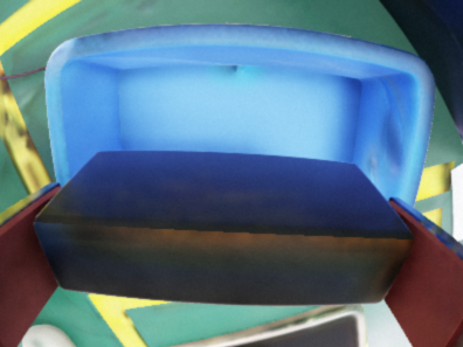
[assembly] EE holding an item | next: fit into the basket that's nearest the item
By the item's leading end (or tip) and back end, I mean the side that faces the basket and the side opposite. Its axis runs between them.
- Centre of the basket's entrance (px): (239, 168)
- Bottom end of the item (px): (226, 183)
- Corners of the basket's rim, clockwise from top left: (56, 58), (426, 73), (382, 272), (84, 260)
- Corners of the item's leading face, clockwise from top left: (96, 149), (356, 161), (340, 218), (107, 207)
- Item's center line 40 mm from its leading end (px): (223, 267)
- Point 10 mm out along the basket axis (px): (240, 176)
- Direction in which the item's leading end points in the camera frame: [0.03, -0.58, 0.81]
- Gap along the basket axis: 6.0 mm
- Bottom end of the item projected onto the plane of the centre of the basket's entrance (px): (226, 177)
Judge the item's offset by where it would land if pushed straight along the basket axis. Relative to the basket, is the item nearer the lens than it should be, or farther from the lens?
Farther
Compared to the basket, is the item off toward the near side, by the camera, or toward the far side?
Toward the far side, 3.7 mm.
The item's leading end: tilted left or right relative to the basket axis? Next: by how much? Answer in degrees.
Left, 1 degree
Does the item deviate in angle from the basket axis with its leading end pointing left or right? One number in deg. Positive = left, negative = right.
1
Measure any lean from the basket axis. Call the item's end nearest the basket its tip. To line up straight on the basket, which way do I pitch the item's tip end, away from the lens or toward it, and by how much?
Away from the lens, 9°
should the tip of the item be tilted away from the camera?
yes
